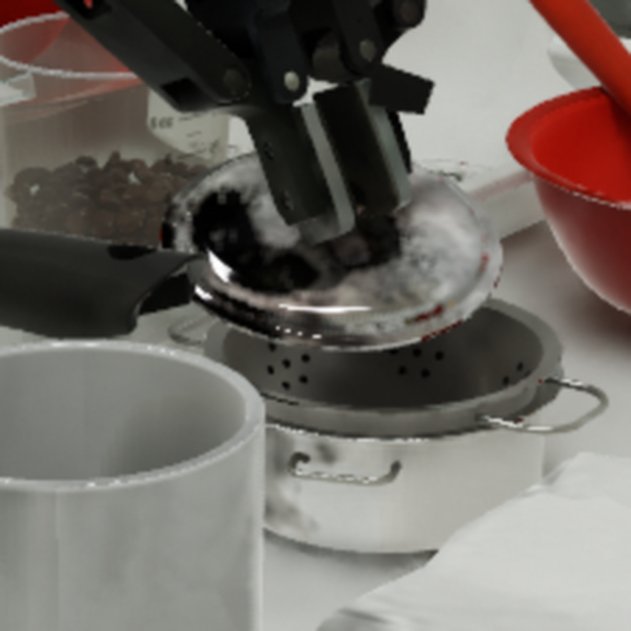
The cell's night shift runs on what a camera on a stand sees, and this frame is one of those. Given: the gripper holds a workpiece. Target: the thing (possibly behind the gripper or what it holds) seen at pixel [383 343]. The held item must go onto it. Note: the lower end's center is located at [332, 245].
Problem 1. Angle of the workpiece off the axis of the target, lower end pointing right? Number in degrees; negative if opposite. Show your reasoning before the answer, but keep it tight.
Lower end at [332, 245]
10 mm back along its center line: [334, 216]
If it were straight, that would be at [332, 211]
The difference has a component of 2.3 px right
At about 3.55 px/mm, that's 2.3 / 3.55 = 0.6 mm
Its upper end leans asin(0.6 / 10) = 3° that way, so its lower end points left
Answer: -3

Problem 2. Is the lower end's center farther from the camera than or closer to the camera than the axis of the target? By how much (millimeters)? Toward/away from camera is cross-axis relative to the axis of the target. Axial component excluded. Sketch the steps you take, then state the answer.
Lower end at [332, 245], target at [383, 343]
Gap along the axis ≈ 22.1 mm
Pushed straight on, it lands at [330, 319]
Its miss has a component of 23.8 px farther from the camera
Scale that way ≈ 1.27 px/mm
Offset = 23.8 / 1.27 = 18.7 mm
Answer: Farther, 18.7 mm

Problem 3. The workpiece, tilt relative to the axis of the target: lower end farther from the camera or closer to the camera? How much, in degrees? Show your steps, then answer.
If it were straight, the workpiece would be seen about 71° from end-on
It's seen about 54° from end-on
Its upper end leans 71 - 54 = 17° closer to the camera, so its lower end points farther from the camera
Answer: Farther, 17°

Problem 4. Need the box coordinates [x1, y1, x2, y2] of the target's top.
[202, 282, 562, 412]

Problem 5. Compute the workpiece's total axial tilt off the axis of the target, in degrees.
17°
